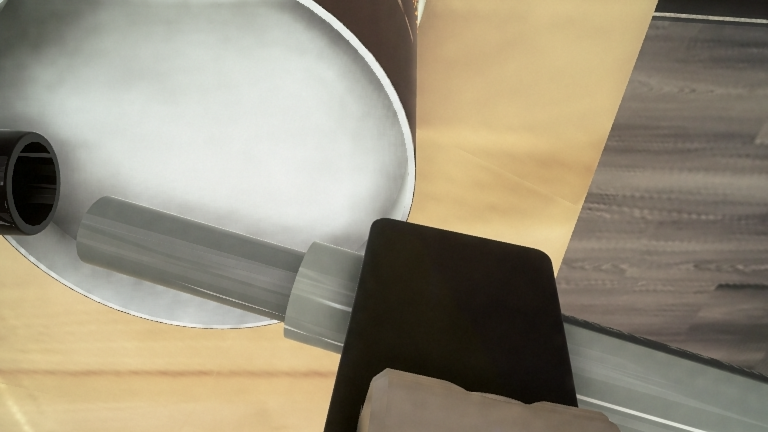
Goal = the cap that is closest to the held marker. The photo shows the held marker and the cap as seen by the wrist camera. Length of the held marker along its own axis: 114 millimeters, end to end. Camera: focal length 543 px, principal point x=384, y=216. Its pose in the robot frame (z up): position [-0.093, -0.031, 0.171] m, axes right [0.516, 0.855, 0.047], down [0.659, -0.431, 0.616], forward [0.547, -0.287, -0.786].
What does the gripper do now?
Swing the held marker's rear end 13 degrees up in the image and 9 degrees away from the camera, pivoting on its leading end. Shift the held marker 5.4 mm up in the image and 1.4 mm towards the camera. Then push it straight in.

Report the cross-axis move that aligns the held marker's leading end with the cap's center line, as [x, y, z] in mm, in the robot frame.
[-4.1, 3.0, -2.2]

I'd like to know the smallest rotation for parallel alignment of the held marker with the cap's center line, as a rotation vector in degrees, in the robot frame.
[-13, 9, 5]

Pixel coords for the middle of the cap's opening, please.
x=36, y=183

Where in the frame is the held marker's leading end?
x=100, y=229

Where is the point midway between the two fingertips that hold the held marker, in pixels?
x=441, y=303

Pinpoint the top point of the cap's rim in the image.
x=37, y=141

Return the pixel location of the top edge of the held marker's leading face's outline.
x=109, y=195

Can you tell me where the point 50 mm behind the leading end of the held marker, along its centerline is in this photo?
x=484, y=342

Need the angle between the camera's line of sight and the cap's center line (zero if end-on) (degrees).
63 degrees

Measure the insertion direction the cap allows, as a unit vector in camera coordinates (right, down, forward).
[-0.99, -0.04, -0.11]

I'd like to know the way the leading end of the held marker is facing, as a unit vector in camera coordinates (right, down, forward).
[-0.96, -0.27, 0.06]

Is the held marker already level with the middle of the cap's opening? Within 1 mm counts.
No

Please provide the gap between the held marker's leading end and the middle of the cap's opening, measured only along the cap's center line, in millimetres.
7.2 mm

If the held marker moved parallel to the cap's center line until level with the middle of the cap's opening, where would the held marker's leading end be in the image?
x=39, y=227

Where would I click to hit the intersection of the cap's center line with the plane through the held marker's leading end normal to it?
x=97, y=186

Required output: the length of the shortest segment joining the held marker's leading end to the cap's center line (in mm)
5.5 mm
